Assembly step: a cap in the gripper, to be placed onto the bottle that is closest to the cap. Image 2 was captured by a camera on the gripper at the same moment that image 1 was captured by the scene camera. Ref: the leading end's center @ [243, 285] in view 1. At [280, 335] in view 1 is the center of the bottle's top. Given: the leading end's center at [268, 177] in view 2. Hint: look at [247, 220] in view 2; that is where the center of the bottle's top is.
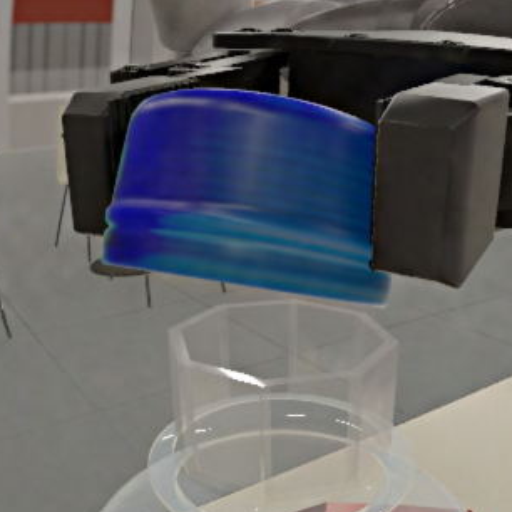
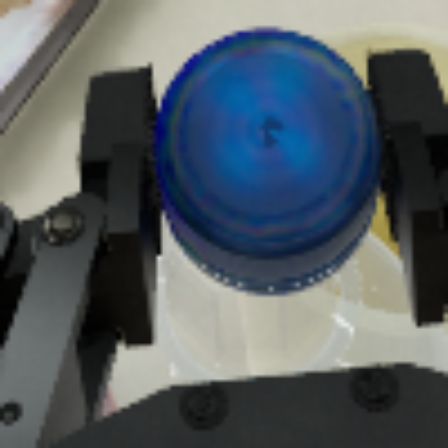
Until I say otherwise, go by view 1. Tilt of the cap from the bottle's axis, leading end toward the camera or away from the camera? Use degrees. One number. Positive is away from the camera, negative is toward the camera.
-17
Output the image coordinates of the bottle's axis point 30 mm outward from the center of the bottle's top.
[291, 56]
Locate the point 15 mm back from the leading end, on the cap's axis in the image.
[268, 149]
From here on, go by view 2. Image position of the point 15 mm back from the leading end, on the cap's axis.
[266, 136]
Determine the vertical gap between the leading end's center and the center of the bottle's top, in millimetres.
6 mm
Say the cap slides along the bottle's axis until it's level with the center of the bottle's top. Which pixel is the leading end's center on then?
[270, 205]
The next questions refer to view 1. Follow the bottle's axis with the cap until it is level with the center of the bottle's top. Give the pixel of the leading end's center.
[243, 336]
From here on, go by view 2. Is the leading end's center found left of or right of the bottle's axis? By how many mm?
Right, 3 mm
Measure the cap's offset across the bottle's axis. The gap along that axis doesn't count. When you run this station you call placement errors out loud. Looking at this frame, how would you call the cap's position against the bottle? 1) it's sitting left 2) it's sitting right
2
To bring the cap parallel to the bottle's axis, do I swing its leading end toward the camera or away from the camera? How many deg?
Toward, 19 degrees
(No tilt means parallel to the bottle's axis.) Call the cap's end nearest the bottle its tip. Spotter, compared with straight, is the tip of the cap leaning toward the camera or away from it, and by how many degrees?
Away from the camera, 19°
